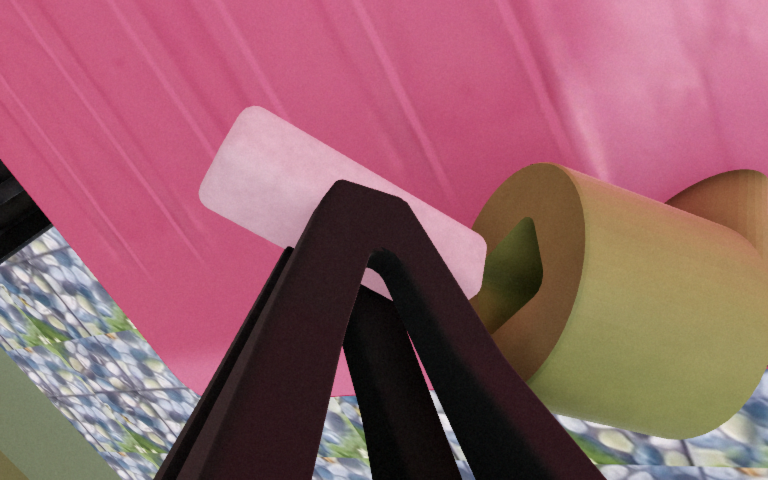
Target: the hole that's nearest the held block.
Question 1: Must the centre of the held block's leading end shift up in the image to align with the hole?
Yes
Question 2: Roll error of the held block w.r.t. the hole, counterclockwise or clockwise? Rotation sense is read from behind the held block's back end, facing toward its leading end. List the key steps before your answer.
Across its leading end, its midline runs from (458, 314) to (467, 259)
Matched to the hole, that would run from (460, 312) to (466, 260)
So it's rolled about 4° clockwise
=> Clockwise
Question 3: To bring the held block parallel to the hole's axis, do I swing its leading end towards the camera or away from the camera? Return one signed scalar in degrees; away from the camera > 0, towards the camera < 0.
3
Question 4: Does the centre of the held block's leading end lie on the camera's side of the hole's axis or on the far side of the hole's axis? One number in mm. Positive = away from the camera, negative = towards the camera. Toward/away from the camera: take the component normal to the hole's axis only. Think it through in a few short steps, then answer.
Leading end at (463, 285), hole at (506, 276)
Gap along the axis ≈ 12.1 mm
Pushed straight in, it lands at (518, 301)
Its miss has a component of 17.9 px towards the camera
Scale that way ≈ 2.61 px/mm
Offset = 17.9 / 2.61 = 6.9 mm
=> -6.9
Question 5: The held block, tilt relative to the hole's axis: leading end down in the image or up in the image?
Down
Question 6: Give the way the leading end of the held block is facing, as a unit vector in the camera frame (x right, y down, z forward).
[0.84, 0.47, 0.25]
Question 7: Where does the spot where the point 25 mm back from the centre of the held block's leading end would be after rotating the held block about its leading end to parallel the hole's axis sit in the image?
(338, 250)
